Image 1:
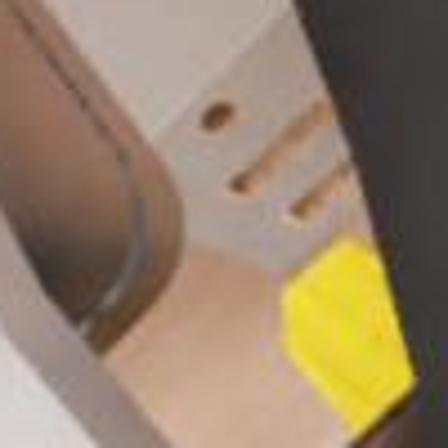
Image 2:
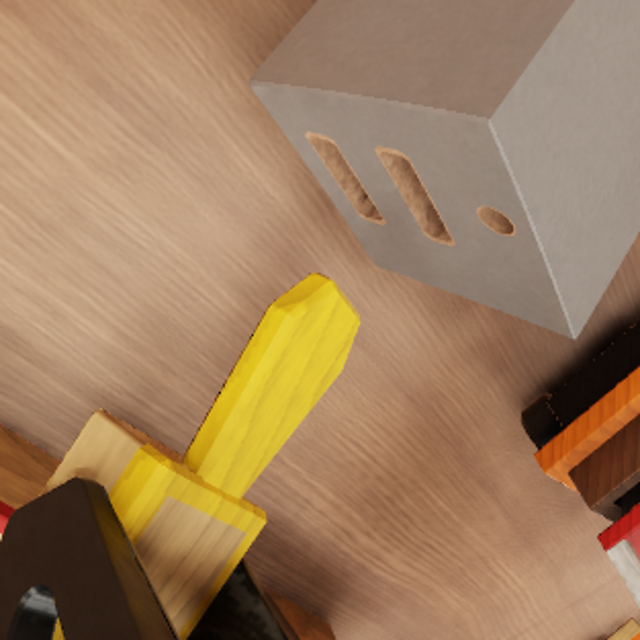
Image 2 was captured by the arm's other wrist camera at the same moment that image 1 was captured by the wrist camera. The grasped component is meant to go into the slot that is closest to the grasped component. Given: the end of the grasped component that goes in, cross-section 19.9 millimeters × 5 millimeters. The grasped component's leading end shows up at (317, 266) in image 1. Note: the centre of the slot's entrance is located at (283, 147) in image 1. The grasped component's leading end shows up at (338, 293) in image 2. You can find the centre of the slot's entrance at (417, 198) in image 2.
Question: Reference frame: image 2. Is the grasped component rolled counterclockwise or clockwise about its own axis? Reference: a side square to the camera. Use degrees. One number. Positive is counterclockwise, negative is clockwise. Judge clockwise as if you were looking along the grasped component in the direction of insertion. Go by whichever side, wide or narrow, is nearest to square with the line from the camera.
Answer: +32.4
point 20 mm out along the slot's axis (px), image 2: (346, 298)
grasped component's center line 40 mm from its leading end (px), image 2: (180, 525)
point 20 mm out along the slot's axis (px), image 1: (337, 246)
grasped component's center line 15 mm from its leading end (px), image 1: (370, 345)

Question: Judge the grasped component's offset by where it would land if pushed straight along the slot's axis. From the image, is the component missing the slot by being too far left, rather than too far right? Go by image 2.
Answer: Yes

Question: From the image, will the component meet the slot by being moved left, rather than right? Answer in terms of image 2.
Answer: No
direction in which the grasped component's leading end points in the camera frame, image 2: [0.56, -0.83, -0.04]

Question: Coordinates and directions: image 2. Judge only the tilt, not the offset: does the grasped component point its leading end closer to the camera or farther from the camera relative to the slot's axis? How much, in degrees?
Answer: closer, 4.8°

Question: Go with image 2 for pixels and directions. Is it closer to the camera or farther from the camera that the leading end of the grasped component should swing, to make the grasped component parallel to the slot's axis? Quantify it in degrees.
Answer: farther, 4.8°

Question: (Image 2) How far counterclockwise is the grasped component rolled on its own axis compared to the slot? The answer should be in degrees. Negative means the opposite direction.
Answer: -9.4
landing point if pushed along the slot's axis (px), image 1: (260, 160)
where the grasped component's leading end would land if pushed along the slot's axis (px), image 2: (416, 185)
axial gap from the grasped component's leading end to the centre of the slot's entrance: 2.12 cm

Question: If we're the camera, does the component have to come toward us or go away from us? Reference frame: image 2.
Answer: away from us

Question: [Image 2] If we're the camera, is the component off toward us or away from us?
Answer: toward us

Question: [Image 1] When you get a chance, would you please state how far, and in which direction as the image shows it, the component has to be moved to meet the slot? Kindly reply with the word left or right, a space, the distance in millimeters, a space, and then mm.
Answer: right 3.8 mm

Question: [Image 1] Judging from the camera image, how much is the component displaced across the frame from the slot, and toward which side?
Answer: 3.8 mm toward the left

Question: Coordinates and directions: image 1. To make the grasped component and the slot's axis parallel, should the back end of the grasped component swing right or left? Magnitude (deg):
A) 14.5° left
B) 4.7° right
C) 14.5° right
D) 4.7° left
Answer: D

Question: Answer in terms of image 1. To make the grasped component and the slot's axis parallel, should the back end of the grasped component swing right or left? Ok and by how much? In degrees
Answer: left, 4.7°
